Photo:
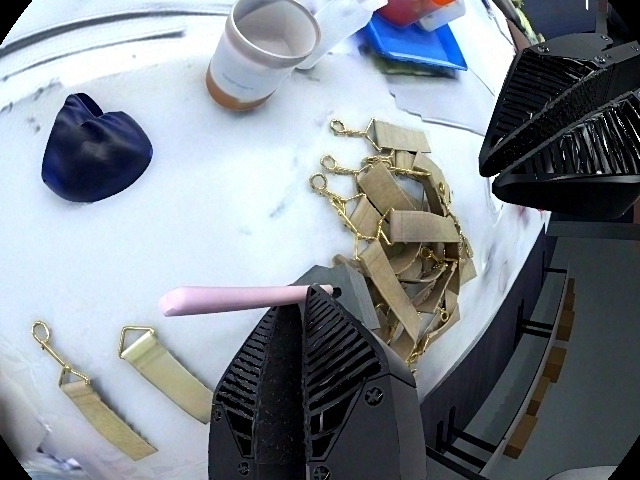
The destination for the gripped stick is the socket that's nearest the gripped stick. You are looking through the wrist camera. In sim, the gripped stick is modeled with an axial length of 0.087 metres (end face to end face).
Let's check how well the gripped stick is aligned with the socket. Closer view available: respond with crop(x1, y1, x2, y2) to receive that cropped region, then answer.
crop(270, 230, 380, 340)
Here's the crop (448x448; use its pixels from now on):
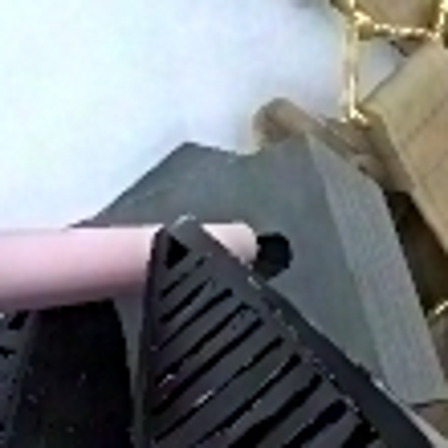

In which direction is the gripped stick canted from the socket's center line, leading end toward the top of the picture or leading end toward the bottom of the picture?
Up

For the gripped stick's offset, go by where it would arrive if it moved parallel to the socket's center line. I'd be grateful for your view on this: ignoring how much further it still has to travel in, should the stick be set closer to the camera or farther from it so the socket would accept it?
farther

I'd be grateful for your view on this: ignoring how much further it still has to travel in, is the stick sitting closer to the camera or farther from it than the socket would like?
closer
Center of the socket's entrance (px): (249, 263)
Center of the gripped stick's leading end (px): (219, 255)
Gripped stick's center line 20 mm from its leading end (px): (142, 262)
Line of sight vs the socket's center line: 21.0 degrees
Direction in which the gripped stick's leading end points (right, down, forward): [0.43, 0.14, 0.89]
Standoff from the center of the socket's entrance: 16.8 mm
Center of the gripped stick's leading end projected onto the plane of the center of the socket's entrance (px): (264, 268)
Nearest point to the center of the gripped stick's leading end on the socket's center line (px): (203, 249)
